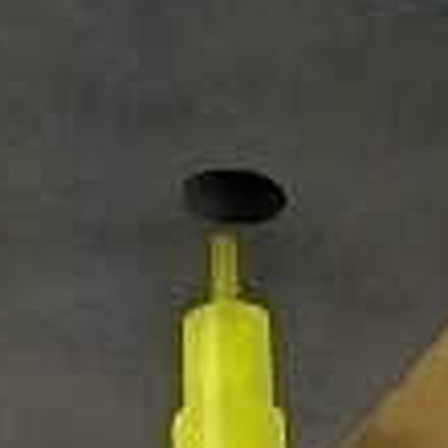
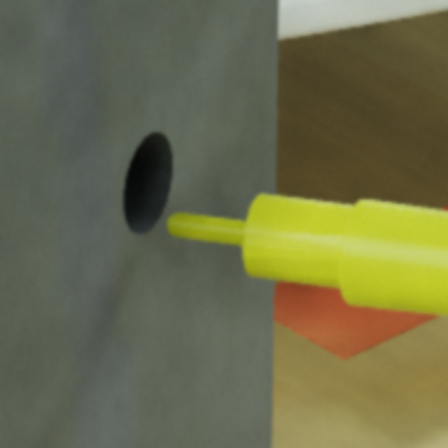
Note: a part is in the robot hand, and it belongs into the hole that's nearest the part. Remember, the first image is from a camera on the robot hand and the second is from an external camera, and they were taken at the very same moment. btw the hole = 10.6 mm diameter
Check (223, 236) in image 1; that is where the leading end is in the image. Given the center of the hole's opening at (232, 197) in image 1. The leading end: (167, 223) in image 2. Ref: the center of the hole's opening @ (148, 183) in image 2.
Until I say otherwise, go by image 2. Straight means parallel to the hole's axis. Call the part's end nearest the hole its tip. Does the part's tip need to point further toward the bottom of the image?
No

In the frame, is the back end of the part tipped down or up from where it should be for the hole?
up

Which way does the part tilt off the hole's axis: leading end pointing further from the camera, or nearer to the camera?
Nearer

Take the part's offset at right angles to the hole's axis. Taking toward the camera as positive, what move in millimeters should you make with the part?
2 mm

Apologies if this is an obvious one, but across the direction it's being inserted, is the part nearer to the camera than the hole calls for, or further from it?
further

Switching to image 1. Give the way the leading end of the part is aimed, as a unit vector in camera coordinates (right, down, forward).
[0.03, -0.94, 0.34]

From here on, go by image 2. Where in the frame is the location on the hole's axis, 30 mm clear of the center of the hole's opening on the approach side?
(415, 238)

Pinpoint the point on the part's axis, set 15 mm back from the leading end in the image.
(306, 241)

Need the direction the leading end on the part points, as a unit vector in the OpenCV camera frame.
[-0.96, -0.11, 0.27]

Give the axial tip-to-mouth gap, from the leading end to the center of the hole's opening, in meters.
0.002

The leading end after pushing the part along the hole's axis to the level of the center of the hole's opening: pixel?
(150, 219)

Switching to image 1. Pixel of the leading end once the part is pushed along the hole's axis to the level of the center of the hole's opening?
(225, 219)
